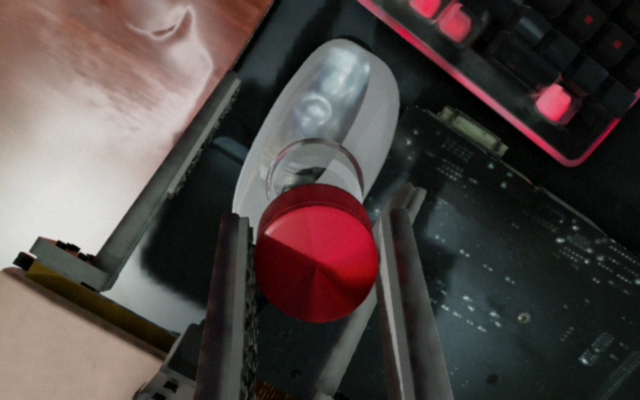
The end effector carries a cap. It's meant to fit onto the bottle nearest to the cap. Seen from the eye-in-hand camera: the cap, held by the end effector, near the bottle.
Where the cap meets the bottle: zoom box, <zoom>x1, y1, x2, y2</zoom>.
<zoom>210, 130, 450, 370</zoom>
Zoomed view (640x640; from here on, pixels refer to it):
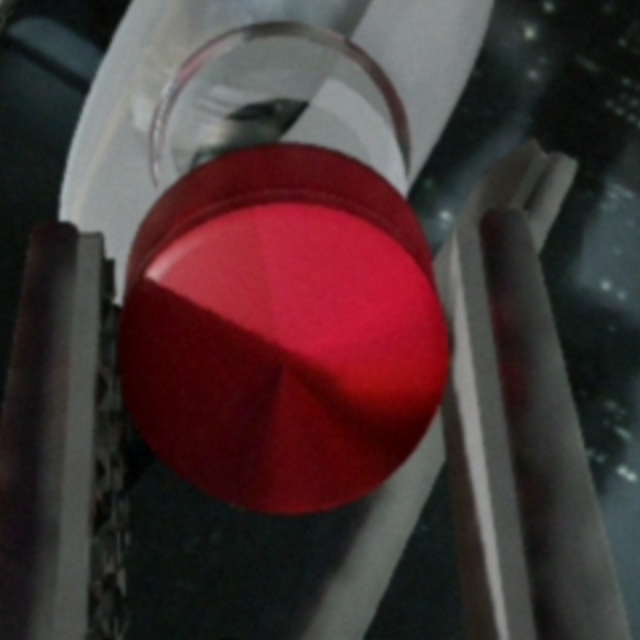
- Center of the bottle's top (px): (281,191)
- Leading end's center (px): (281,292)
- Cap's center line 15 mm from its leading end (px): (283,351)
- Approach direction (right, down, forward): [-0.01, -0.25, 0.97]
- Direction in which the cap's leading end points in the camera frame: [-0.02, -0.30, 0.95]
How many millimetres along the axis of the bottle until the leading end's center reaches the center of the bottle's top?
Can't tell exactly from nearly end-on: about 4 to 23 mm. A look from the side would help.
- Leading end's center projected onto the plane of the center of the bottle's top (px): (280,271)
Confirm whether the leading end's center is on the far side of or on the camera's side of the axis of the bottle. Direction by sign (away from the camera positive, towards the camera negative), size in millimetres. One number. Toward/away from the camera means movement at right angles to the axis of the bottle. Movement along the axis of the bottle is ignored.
+8.3
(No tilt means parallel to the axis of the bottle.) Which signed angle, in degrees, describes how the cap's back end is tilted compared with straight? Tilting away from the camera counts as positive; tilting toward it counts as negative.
+3.0°
